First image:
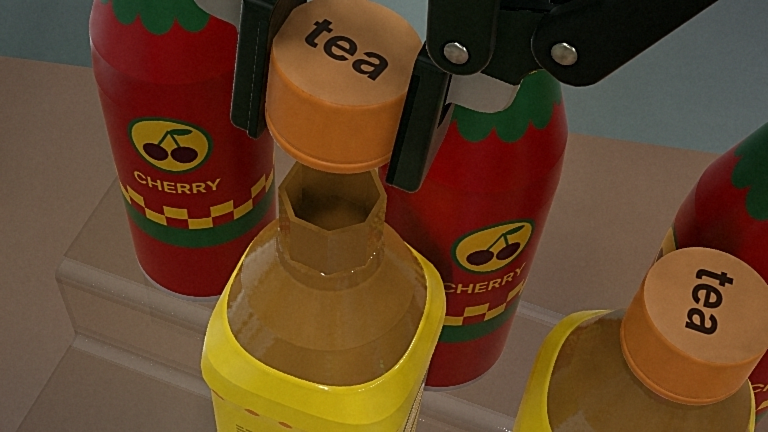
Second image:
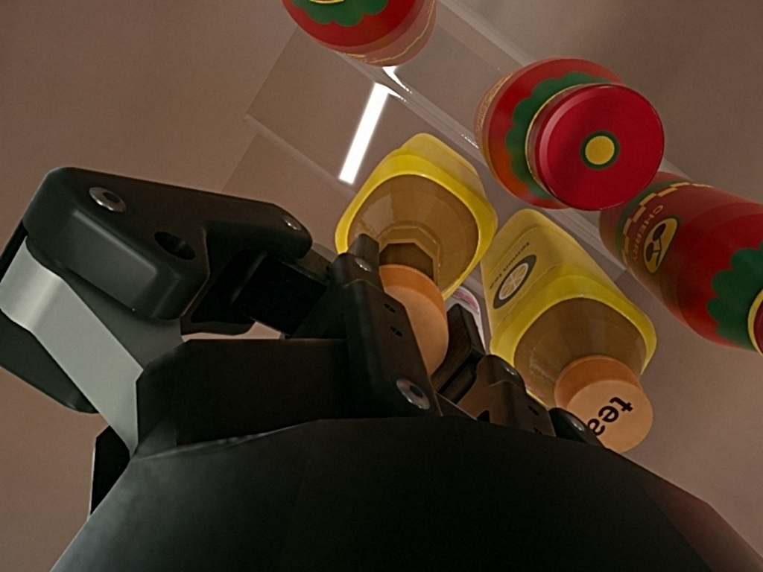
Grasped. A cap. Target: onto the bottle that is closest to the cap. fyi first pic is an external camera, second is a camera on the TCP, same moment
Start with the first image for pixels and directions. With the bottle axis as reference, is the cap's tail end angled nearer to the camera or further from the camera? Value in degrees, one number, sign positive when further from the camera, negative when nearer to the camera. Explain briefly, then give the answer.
If it were straight, the cap would be seen about 41° from end-on
It's seen about 42° from end-on
Its tail end leans 42 - 41 = 1° further from the camera, so its leading end points nearer to the camera
=> +1

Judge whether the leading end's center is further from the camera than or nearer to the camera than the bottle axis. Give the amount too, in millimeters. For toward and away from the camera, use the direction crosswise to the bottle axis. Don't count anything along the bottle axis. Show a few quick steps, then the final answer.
The first image: leading end at [338, 119], bottle at [332, 191]
The second image: leading end at [393, 312], bottle at [403, 272]
Let g be the gap along the axis, d the offset away from the first image's camera, and s the offset to the right in the first image
s ≈ 0.6 mm
In the first image it looks 15.4 mm out along the axis: 0.6 g + 0.8 d = 15.4
In the second image it looks 12.5 mm out along the axis: 0.3 g - 0.96 d + 0.02 s = 12.5
Solving: g = 30.4 mm, d = -3.5 mm
=> Nearer, 3.5 mm
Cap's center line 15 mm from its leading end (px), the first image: [346, 69]
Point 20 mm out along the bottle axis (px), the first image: [334, 137]
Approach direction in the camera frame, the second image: [0.12, -0.31, 0.94]
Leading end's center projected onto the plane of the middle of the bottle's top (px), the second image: [401, 282]
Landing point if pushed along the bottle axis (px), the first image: [334, 204]

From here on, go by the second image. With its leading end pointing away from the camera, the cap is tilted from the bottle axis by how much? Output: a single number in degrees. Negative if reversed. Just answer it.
+1
